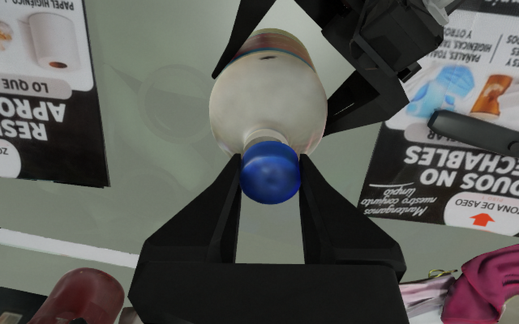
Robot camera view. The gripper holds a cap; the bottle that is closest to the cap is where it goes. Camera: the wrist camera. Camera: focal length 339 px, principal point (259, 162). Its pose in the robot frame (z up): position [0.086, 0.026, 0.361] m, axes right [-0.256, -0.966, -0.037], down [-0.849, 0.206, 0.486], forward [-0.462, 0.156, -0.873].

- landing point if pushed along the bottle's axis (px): (270, 157)
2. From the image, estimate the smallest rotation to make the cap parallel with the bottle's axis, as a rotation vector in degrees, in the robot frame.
[2, 9, 0]
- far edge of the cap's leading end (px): (269, 185)
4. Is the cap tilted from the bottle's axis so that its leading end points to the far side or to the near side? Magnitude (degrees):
9 degrees to the near side
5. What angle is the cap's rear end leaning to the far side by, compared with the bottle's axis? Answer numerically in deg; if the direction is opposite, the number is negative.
9
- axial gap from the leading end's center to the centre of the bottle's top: 7 mm
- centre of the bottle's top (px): (265, 157)
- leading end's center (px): (270, 164)
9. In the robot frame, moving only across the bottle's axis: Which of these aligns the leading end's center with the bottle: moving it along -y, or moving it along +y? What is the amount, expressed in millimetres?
2 mm +y
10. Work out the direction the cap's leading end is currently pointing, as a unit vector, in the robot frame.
[0.16, -0.04, -0.99]
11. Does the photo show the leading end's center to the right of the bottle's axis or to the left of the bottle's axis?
right
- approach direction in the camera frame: [0.04, -0.49, 0.87]
